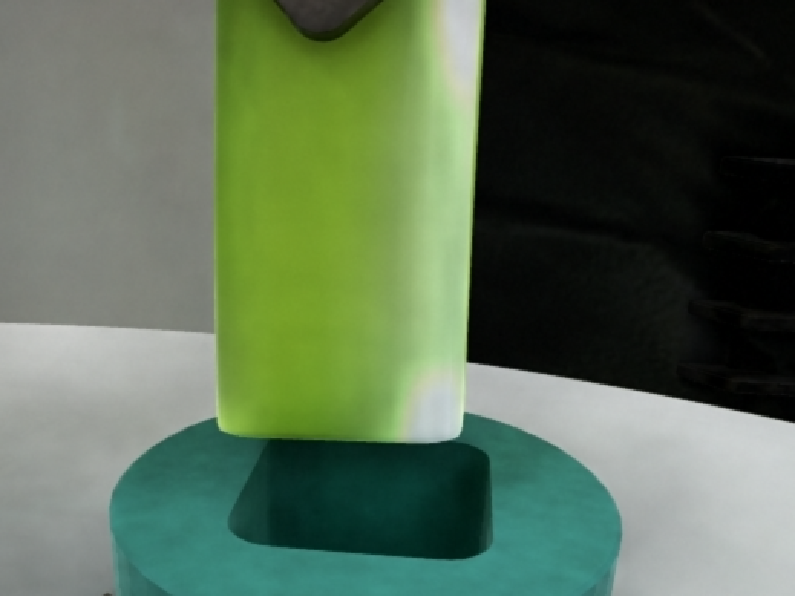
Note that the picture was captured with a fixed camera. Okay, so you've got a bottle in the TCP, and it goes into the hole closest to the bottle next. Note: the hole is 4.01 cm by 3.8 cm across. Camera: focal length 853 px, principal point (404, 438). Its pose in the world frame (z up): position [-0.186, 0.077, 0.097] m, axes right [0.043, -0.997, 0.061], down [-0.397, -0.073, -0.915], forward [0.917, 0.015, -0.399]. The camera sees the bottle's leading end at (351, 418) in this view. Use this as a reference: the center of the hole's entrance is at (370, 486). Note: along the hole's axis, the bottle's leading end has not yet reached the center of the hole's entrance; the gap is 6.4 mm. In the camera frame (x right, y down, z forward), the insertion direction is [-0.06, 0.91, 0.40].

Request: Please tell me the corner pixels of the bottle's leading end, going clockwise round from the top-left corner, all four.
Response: (204, 437), (269, 396), (464, 403), (461, 446)
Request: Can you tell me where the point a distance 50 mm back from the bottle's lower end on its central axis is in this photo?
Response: (354, 96)
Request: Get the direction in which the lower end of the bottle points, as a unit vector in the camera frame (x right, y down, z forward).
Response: [-0.02, 0.98, 0.20]
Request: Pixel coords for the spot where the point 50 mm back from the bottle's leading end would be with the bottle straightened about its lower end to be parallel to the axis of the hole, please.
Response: (364, 90)
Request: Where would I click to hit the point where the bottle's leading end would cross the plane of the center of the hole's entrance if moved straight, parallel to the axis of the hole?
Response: (349, 453)
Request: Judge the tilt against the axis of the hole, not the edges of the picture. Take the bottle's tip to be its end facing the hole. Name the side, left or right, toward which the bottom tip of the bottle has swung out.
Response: right
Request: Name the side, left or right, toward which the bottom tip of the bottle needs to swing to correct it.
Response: left
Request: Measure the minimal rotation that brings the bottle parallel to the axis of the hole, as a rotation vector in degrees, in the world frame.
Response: [3, -12, 0]
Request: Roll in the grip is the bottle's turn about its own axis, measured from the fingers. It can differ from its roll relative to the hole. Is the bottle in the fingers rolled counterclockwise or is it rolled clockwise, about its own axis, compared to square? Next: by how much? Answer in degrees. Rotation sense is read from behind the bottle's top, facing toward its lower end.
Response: 0°
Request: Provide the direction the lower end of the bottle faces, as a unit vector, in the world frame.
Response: [-0.21, -0.05, -0.98]
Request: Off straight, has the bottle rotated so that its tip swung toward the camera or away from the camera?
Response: Toward the camera
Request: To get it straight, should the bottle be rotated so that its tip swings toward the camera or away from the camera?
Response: Away from the camera
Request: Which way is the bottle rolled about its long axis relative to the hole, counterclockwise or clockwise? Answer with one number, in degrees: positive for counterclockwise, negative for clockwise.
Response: -2
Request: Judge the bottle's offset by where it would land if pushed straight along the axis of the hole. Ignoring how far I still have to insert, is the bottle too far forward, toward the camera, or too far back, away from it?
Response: It's too far back.
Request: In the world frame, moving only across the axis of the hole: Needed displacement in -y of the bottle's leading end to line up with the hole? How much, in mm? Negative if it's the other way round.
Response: +4.4
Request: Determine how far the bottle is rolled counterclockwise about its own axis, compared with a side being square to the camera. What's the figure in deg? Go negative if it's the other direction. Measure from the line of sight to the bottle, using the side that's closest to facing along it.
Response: -8
